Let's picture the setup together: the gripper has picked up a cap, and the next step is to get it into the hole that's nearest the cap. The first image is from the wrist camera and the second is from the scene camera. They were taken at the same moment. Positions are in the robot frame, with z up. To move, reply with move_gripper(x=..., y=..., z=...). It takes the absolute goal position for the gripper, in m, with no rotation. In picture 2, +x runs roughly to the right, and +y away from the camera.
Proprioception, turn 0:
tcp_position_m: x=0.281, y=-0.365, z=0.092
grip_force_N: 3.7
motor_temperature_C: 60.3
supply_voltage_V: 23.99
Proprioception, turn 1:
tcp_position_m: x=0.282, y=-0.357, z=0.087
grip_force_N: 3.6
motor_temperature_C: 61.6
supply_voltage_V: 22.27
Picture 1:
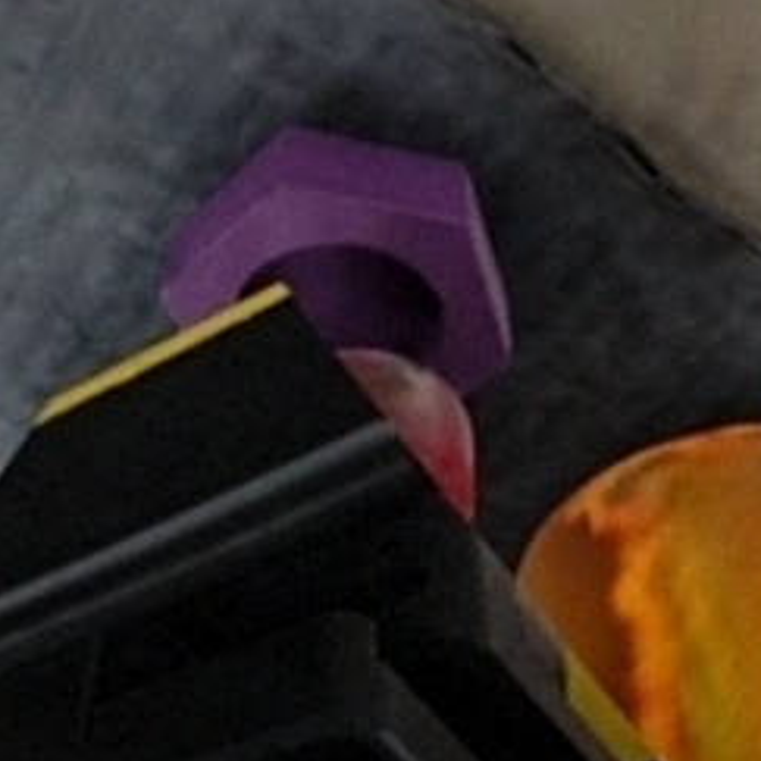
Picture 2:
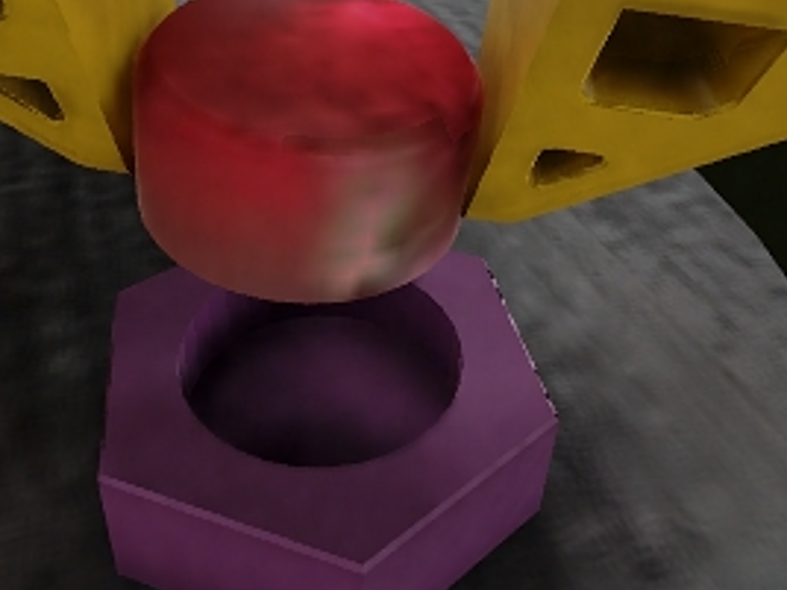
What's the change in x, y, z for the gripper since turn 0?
x=0.001, y=0.008, z=-0.005
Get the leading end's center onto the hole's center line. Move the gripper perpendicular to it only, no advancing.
move_gripper(x=0.284, y=-0.354, z=0.087)
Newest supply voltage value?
22.27 V
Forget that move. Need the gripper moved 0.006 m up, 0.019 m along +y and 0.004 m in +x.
move_gripper(x=0.286, y=-0.338, z=0.093)
